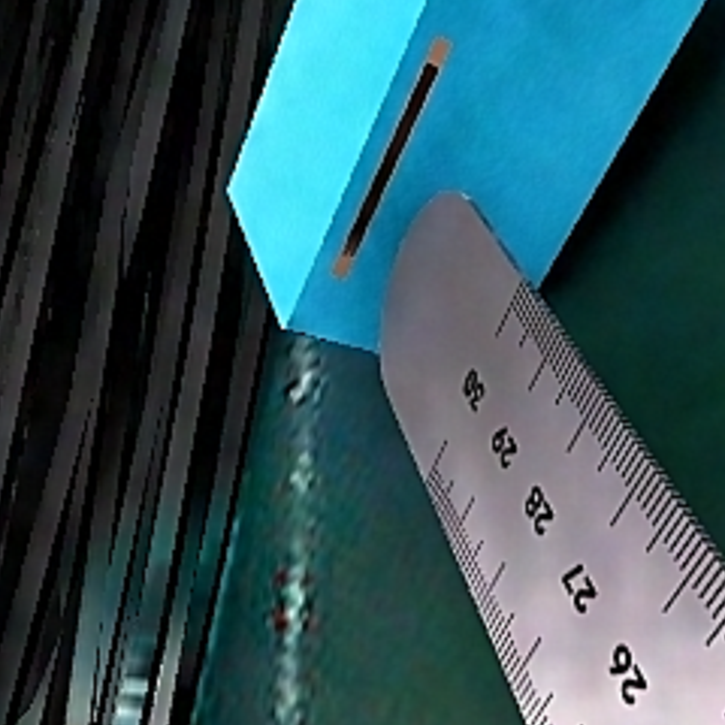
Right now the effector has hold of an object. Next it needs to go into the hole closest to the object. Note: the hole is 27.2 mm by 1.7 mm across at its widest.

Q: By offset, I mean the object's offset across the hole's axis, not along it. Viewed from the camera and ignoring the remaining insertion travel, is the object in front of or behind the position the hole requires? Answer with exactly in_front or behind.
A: behind
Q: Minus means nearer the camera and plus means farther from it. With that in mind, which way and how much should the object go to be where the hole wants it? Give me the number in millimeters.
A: -6 mm
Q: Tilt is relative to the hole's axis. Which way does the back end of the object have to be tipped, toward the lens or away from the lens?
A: Away from the lens
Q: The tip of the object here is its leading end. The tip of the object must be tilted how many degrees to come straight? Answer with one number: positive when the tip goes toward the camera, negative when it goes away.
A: +5°
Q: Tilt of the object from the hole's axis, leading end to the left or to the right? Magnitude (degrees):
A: 1° right
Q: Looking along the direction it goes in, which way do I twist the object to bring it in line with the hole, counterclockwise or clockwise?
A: Twist it 3° clockwise.
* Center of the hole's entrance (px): [387, 166]
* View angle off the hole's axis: 30°
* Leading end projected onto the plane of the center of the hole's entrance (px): [382, 220]
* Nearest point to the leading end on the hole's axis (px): [406, 197]
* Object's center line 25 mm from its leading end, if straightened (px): [466, 368]
